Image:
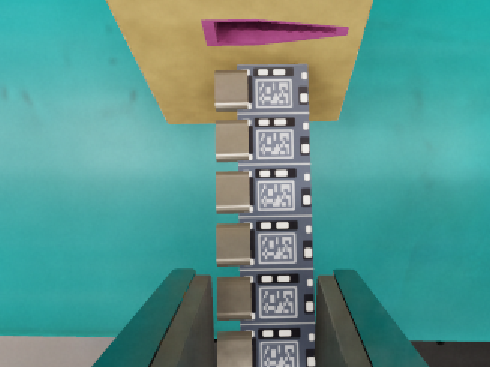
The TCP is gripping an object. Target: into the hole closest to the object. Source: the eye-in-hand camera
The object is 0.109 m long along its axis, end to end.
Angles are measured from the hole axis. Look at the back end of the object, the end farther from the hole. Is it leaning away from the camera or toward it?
Away

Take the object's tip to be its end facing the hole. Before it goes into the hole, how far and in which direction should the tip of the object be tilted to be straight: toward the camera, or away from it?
4° away from the camera

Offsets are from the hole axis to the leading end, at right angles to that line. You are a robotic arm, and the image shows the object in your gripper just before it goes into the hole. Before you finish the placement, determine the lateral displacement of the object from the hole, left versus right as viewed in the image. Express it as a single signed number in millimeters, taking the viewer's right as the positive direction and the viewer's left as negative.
-3.1 mm

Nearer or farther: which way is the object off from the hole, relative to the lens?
Farther

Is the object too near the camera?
No
